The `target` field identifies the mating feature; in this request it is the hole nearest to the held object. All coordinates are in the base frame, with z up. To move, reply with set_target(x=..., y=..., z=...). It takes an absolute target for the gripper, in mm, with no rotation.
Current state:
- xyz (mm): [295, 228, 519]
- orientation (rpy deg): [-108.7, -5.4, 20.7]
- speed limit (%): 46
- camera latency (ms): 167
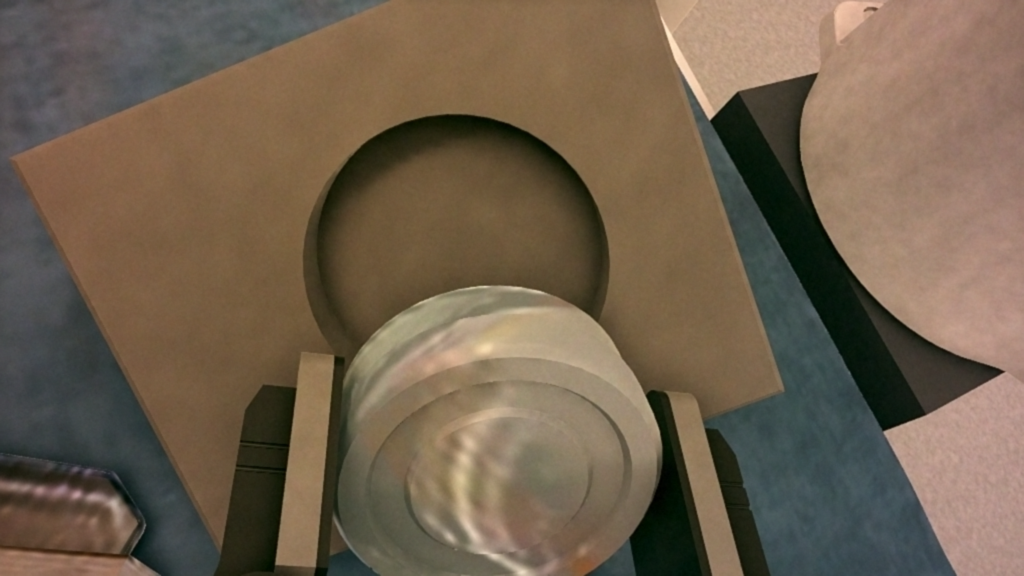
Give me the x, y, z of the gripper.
[295, 228, 519]
